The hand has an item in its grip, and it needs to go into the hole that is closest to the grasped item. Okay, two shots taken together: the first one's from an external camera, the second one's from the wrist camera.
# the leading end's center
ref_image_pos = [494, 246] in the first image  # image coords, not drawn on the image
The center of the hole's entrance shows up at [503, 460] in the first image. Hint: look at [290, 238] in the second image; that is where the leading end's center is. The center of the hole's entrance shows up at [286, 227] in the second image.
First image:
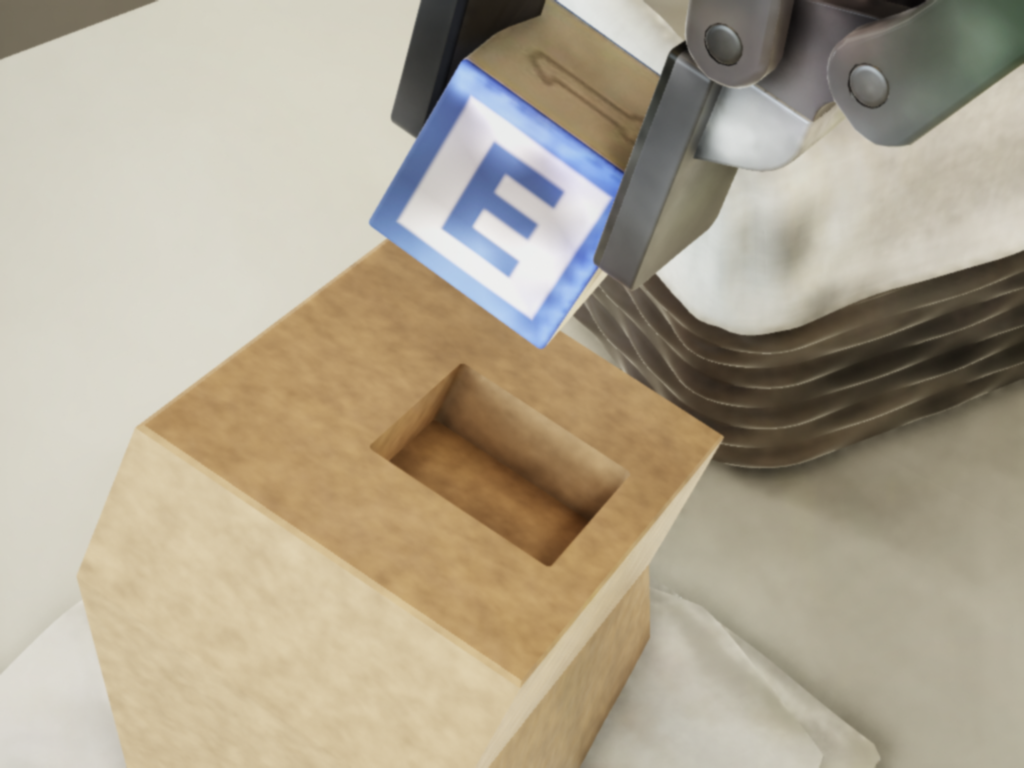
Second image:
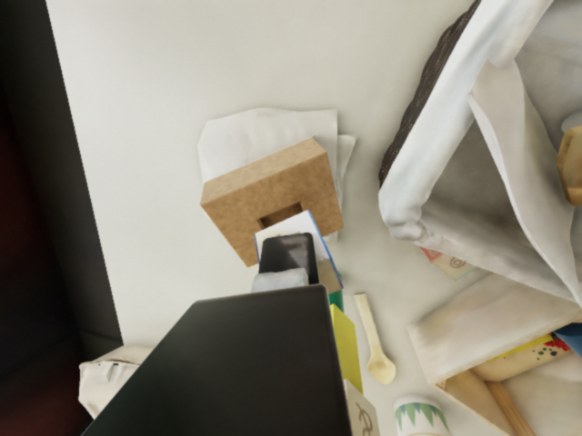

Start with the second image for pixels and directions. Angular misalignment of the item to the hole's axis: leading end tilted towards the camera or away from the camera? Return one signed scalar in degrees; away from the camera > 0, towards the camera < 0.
-6
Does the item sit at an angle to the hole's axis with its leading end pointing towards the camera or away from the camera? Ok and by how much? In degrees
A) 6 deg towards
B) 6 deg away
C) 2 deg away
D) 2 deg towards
A
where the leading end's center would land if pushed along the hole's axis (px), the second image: [280, 209]
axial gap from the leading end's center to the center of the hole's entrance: 29.2 mm
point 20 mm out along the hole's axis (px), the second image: [292, 246]
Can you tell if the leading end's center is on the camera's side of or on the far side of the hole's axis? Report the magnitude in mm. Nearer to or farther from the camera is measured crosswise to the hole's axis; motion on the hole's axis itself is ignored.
15.9 mm to the camera's side
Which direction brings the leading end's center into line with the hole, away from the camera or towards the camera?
away
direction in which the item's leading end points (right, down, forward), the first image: [-0.45, 0.68, 0.58]
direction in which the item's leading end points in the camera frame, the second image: [-0.24, -0.65, 0.72]
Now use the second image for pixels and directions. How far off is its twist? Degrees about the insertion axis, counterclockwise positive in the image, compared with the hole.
+3
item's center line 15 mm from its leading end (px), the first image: [543, 169]
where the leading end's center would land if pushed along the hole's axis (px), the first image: [421, 397]
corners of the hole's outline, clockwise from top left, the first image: [367, 447], [462, 362], [631, 472], [549, 568]
